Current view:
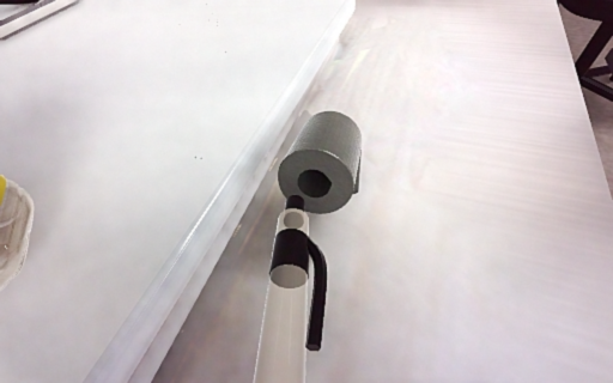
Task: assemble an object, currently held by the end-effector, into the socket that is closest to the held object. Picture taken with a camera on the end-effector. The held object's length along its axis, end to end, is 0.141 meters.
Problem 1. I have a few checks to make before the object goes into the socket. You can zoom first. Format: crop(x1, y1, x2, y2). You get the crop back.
crop(200, 90, 390, 280)
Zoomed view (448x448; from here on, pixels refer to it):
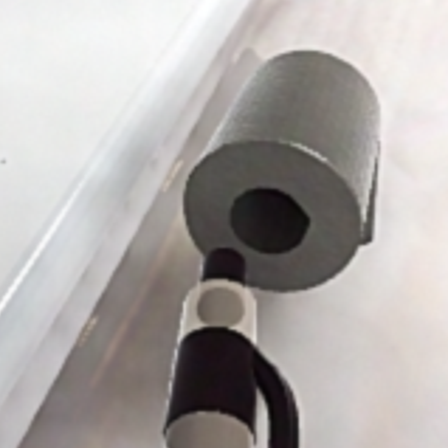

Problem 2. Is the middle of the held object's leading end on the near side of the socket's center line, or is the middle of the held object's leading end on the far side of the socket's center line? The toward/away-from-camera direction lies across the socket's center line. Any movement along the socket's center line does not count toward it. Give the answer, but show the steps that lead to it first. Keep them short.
Leading end at [224, 264], socket at [269, 222]
Gap along the axis ≈ 19.7 mm
Pushed straight in, it lands at [252, 199]
Its miss has a component of 14.9 px to the near side
Scale that way ≈ 4.44 px/mm
Offset = 14.9 / 4.44 = 3.4 mm
Answer: near side

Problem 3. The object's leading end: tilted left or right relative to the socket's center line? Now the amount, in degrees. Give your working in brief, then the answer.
Leading end at [224, 264]
20 mm back along its center line: [216, 356]
If it were straight, that would be at [186, 352]
The difference has a component of 28.8 px right
At about 7.36 px/mm, that's 28.8 / 7.36 = 3.9 mm
Its tail end leans asin(3.9 / 20) = 11° that way, so its leading end points left
Answer: 11 deg left
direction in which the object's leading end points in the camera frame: [0.03, -0.59, 0.80]
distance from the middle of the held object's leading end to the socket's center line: 5.6 mm
